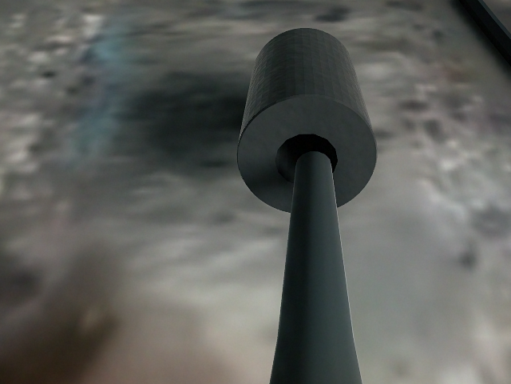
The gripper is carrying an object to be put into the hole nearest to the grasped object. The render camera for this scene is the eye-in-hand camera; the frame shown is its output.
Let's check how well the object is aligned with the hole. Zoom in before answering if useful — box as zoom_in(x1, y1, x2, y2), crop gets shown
zoom_in(210, 40, 430, 260)
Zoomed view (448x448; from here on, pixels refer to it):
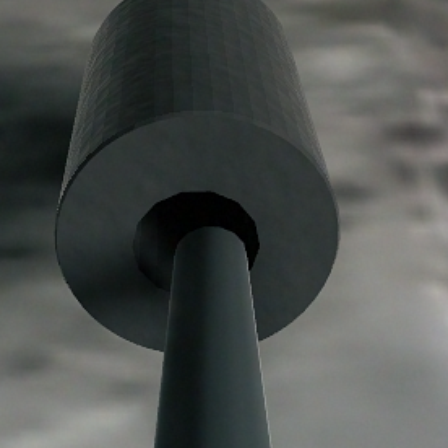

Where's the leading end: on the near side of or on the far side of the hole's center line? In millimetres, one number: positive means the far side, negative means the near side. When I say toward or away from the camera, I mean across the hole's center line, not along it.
0

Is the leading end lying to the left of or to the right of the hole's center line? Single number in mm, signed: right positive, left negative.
2

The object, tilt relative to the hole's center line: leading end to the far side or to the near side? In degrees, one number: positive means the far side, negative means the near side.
-3.5

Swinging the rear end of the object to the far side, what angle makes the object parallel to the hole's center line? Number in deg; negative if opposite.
-3.5

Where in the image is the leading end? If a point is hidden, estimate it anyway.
(210, 256)

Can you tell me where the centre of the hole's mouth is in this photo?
(195, 246)

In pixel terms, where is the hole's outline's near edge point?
(192, 190)

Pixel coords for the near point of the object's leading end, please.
(208, 225)

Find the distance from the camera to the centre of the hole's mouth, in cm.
9.8 cm

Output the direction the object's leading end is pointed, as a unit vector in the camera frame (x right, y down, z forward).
[0.09, -0.64, 0.76]

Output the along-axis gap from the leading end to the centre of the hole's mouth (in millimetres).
1

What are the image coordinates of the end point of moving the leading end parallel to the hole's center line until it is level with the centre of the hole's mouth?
(209, 248)

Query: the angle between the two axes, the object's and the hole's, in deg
4.0
